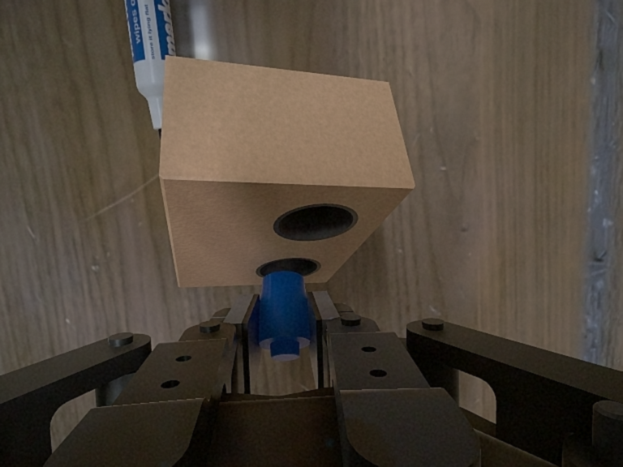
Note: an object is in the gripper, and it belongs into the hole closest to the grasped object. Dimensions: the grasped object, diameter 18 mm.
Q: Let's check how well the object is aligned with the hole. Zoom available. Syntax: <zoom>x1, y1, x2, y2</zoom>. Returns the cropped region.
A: <zoom>200, 220, 350, 370</zoom>
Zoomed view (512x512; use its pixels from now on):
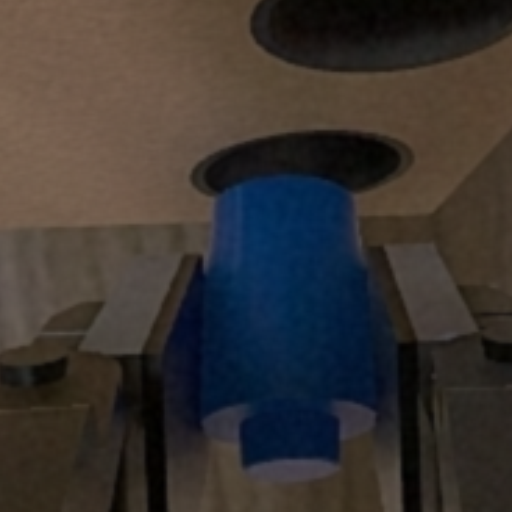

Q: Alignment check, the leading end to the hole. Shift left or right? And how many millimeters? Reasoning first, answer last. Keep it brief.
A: Leading end at (284, 204), hole at (303, 170)
Gap along the axis ≈ 2.7 mm
Pushed straight in, it lands at (282, 180)
Its miss has a component of 21.6 px left
Scale that way ≈ 9.33 px/mm
Offset = 21.6 / 9.33 = 2.3 mm
So: 2.3 mm right

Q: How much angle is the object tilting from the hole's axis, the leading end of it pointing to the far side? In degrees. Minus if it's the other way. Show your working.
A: If it were straight, the object would be seen about 73° from end-on
It's seen about 66° from end-on
Its back end leans 73 - 66 = 7° to the near side, so its leading end points to the far side
So: +7

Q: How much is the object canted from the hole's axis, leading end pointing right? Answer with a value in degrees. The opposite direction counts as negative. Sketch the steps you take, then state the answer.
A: Leading end at (284, 204)
20 mm back along its center line: (288, 387)
If it were straight, that would be at (300, 392)
The difference has a component of 11.2 px left
At about 9.97 px/mm, that's 11.2 / 9.97 = 1.1 mm
Its back end leans asin(1.1 / 20) = 3° that way, so its leading end points right
So: +3

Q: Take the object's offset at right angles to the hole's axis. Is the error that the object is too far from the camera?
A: Yes

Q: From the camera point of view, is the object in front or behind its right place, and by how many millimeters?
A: Behind, 3.0 mm
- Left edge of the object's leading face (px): (212, 208)
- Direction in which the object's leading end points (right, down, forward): [-0.06, -0.85, 0.52]
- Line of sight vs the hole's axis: 71 deg
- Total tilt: 8 deg
